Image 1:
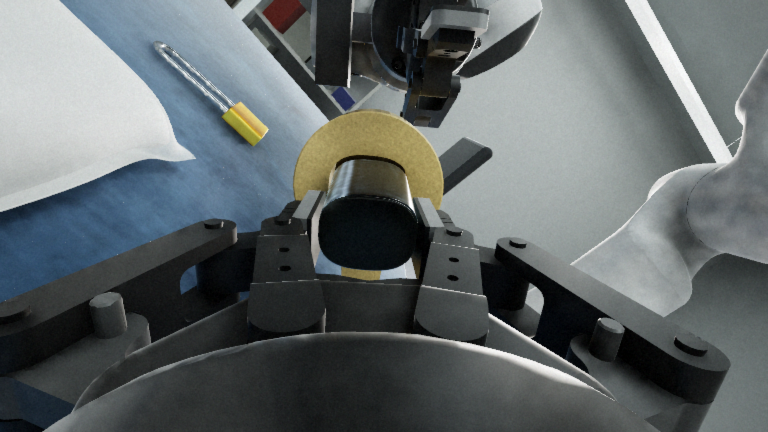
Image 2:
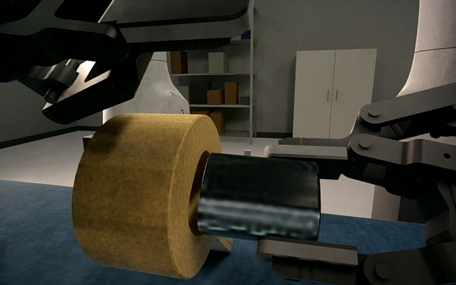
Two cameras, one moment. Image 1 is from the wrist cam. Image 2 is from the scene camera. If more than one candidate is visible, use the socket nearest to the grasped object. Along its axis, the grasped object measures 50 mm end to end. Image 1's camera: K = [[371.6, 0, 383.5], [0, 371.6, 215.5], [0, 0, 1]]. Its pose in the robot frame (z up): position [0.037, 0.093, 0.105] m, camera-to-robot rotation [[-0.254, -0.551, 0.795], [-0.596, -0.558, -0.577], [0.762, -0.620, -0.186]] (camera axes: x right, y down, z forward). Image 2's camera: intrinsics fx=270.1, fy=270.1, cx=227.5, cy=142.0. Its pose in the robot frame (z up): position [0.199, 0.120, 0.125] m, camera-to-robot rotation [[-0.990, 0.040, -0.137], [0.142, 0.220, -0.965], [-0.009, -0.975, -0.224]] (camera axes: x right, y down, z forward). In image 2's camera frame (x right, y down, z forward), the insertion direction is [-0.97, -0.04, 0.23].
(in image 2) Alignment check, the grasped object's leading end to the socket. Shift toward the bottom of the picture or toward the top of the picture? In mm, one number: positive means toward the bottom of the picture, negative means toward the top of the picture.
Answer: +0.4
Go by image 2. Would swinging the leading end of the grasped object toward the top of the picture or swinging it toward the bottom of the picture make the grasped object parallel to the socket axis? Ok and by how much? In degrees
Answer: Down, 1 degree
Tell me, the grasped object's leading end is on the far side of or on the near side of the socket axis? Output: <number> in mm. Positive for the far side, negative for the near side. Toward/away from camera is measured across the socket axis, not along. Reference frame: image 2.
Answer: +0.5
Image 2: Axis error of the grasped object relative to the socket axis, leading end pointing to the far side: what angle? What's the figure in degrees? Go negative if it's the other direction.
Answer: -5
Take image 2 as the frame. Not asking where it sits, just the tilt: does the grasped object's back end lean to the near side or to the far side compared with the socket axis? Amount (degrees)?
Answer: Far side, 5 degrees
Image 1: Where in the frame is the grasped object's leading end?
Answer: (369, 190)
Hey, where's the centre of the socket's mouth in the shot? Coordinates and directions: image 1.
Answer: (368, 189)
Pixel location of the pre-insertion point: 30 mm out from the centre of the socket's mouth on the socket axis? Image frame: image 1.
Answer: (366, 206)
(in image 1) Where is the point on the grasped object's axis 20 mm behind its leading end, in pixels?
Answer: (369, 206)
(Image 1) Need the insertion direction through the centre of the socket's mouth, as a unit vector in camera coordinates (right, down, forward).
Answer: [-0.02, -0.31, 0.95]
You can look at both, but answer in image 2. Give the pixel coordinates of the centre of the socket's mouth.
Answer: (203, 193)
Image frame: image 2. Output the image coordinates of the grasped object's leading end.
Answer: (207, 192)
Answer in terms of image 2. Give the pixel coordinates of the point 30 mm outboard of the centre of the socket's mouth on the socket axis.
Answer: (266, 198)
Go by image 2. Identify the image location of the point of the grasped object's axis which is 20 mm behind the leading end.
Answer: (249, 197)
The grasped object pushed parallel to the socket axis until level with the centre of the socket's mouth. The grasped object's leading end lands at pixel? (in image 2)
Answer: (203, 192)
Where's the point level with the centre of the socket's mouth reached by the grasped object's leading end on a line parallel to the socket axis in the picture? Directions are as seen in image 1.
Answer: (369, 190)
